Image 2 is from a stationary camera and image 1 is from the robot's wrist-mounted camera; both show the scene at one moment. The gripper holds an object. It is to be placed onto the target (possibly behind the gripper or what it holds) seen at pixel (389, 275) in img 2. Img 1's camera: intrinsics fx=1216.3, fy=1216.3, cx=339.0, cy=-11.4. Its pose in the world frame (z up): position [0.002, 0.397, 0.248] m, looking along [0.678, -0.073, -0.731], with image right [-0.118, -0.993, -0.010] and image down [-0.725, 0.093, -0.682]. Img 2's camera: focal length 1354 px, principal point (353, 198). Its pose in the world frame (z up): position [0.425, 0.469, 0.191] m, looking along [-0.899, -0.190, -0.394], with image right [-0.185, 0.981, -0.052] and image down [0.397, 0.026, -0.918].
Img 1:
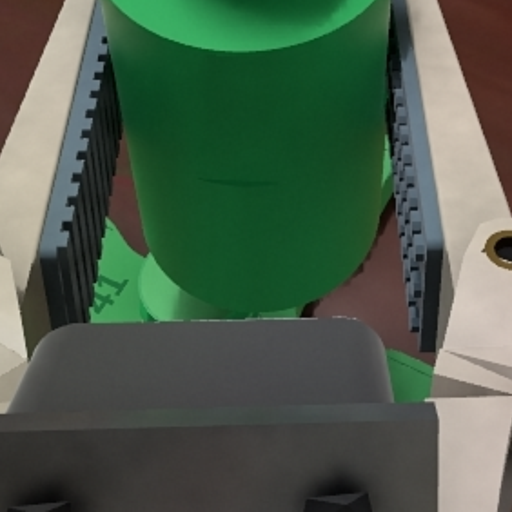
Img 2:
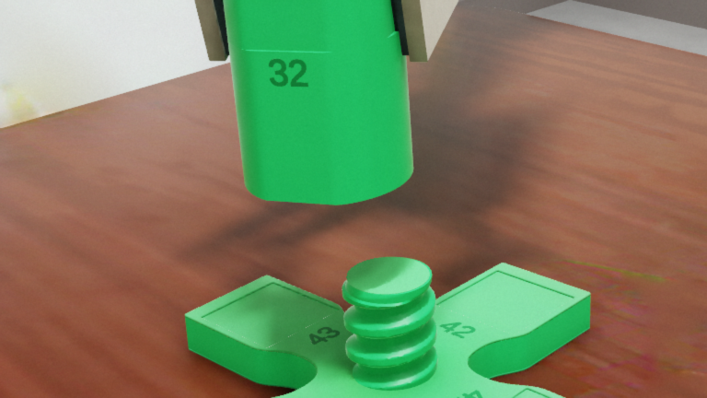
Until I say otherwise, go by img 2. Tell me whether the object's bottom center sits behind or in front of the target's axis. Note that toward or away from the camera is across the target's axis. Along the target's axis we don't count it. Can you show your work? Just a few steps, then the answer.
Img 2: bottom at (328, 173), target at (389, 275)
Img 1: bottom at (261, 204), target at (193, 276)
Let g be the gap along the axis, d the offset away from img 2's camera, and s the offset to the right in img 2
s ≈ -13.6 mm
In img 2 it looks 25.9 mm out along the axis: 0.89 g + 0.45 d + 0.01 s = 25.9
In img 1 it looks 9.7 mm out along the axis: 0.51 g - 0.86 d - 0.07 s = 9.7
Solving: g = 26.5 mm, d = 5.5 mm
Answer: behind
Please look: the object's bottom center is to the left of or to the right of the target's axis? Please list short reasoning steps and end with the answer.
Bottom at (328, 173), target at (389, 275)
Gap along the axis ≈ 26.4 mm
Pushed straight on, it lands at (335, 268)
Its miss has a component of 53.7 px to the left
Scale that way ≈ 3.94 px/mm
Offset = 53.7 / 3.94 = 13.6 mm
Answer: left
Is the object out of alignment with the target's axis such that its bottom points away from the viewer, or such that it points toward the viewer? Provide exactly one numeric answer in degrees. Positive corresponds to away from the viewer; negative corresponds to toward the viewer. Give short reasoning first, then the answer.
If it were straight, the object would be seen about 68° from end-on
It's seen about 69° from end-on
Its back end leans 69 - 68 = 1° away from the viewer, so its bottom points toward the viewer
Answer: -1
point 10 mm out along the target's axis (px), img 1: (188, 249)
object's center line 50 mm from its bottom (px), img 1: (251, 16)
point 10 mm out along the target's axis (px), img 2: (387, 239)
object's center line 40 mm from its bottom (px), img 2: (314, 16)
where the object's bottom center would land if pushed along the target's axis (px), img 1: (269, 279)
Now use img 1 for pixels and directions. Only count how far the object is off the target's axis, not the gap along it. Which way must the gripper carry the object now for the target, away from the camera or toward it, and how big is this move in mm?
Away from the camera, 3.5 mm.
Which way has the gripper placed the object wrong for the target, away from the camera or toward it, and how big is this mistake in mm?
Toward the camera, 3.5 mm.
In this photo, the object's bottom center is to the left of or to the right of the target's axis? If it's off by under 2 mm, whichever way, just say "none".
right
